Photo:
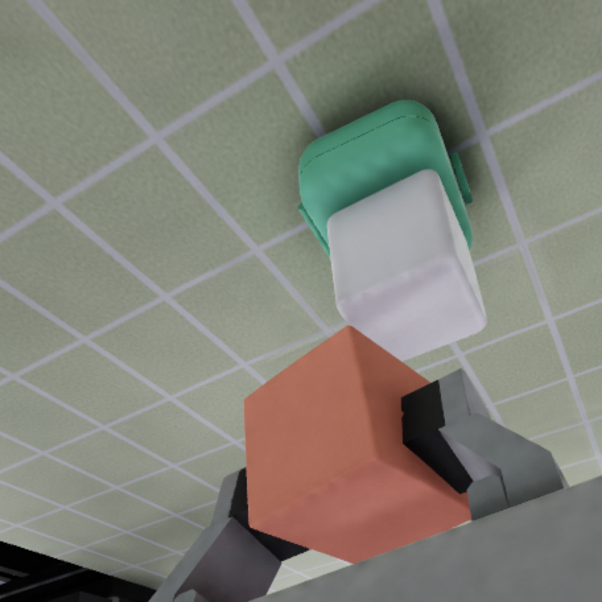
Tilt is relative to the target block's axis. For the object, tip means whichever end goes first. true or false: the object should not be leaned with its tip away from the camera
true

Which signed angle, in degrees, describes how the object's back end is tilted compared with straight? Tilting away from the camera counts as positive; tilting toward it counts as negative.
-4°

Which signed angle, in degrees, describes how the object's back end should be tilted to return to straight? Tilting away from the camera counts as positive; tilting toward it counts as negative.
+4°

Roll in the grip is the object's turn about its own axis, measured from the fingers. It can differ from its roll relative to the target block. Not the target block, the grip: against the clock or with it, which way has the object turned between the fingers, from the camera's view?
against

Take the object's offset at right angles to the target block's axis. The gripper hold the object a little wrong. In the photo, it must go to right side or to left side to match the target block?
Right side

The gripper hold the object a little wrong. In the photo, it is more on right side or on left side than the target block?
Left side

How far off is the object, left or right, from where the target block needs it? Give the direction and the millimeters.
20.0 mm left

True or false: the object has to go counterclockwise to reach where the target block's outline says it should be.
False.
